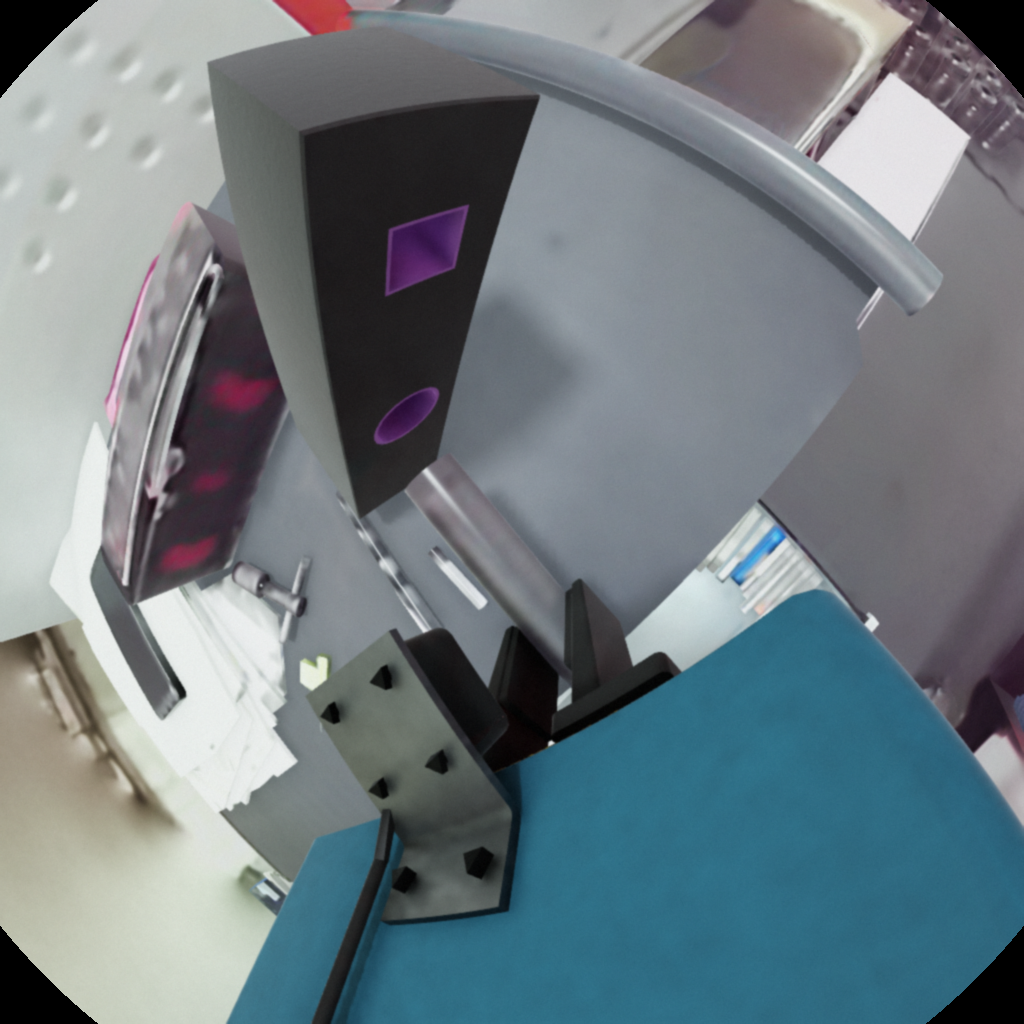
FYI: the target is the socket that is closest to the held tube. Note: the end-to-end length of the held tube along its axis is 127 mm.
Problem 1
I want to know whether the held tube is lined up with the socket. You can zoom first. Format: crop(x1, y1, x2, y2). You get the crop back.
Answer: crop(220, 340, 580, 700)
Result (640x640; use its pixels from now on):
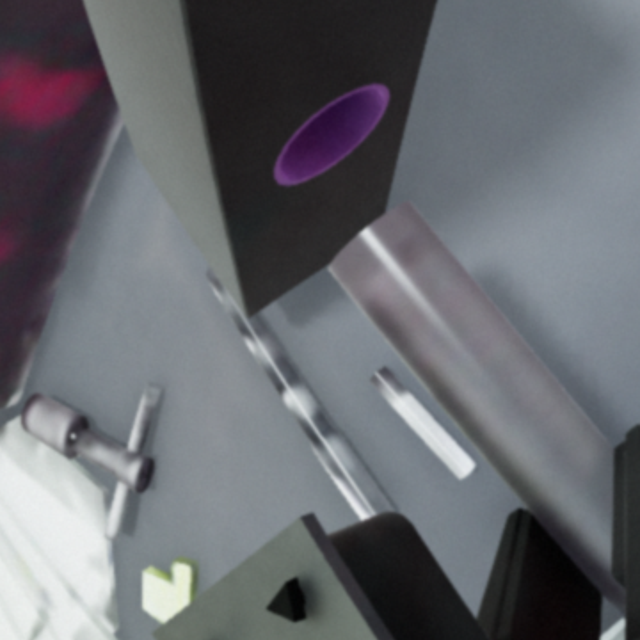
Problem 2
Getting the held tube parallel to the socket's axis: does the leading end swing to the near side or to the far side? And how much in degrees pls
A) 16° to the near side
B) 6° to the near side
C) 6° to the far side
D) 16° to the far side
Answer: C
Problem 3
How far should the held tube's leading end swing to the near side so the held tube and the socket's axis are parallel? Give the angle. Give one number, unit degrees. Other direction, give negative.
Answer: -6
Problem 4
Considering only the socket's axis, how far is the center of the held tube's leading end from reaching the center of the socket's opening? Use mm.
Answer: 19 mm
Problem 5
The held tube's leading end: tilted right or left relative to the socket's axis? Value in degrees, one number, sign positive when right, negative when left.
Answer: -1
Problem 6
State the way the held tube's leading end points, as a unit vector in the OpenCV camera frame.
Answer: [-0.63, -0.77, -0.02]
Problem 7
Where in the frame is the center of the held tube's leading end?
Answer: (364, 230)
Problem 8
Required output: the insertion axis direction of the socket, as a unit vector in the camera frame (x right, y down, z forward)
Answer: [-0.63, -0.77, 0.09]
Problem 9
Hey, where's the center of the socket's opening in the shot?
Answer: (332, 136)
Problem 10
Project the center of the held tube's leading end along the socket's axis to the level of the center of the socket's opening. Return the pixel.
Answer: (310, 159)
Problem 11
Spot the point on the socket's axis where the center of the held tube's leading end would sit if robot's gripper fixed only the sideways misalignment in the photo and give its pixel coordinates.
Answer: (388, 207)
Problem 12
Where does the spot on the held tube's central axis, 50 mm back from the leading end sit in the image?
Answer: (530, 431)
